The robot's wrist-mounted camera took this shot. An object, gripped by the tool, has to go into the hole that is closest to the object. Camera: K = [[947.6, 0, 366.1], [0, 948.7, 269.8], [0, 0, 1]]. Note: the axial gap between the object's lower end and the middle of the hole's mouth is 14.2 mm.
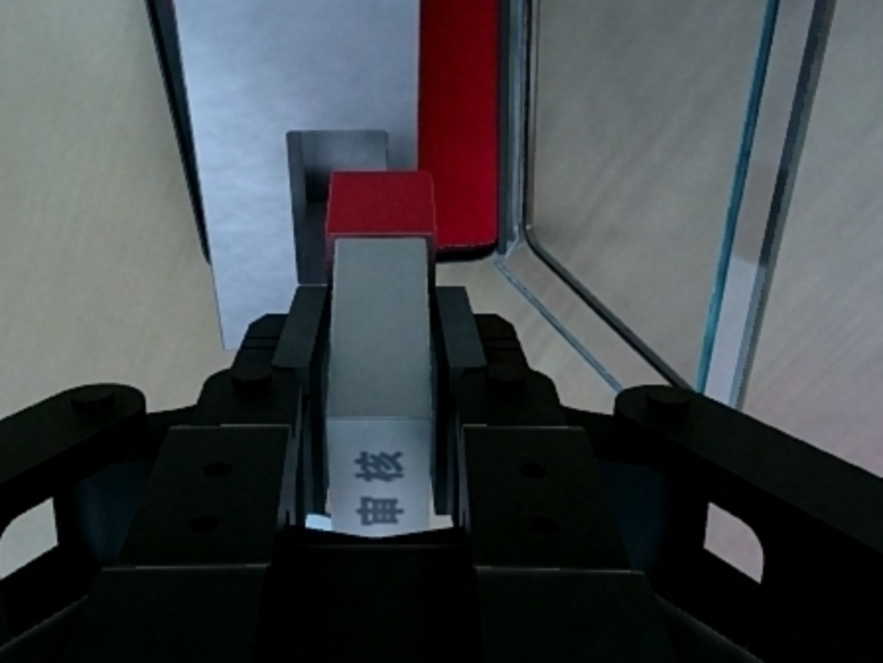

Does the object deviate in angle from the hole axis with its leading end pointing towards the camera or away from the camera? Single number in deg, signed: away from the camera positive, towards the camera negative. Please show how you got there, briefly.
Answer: If it were straight, the object would be seen about 37° from end-on
It's seen about 33° from end-on
Its rear end leans 37 - 33 = 4° towards the camera, so its leading end points away from the camera
=> 4
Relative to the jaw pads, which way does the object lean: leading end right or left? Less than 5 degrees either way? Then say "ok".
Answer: ok
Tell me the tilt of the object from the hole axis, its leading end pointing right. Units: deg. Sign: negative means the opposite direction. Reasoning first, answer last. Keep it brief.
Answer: Leading end at (382, 255)
50 mm back along its center line: (380, 438)
If it were straight, that would be at (384, 454)
The difference has a component of 4.5 px left
At about 6.68 px/mm, that's 4.5 / 6.68 = 0.7 mm
Its rear end leans asin(0.7 / 50) = 1° that way, so its leading end points right
=> 1
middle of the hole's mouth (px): (339, 212)
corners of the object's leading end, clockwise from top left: (330, 170), (431, 169), (428, 331), (337, 331)
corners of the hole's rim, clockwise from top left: (285, 130), (387, 129), (387, 284), (297, 285)
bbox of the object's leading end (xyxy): [330, 169, 431, 331]
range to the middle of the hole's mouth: 19.4 cm
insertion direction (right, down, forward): [0.01, -0.61, 0.79]
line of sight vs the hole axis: 34 degrees
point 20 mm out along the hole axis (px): (336, 272)
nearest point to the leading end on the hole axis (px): (337, 254)
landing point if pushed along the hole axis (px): (381, 213)
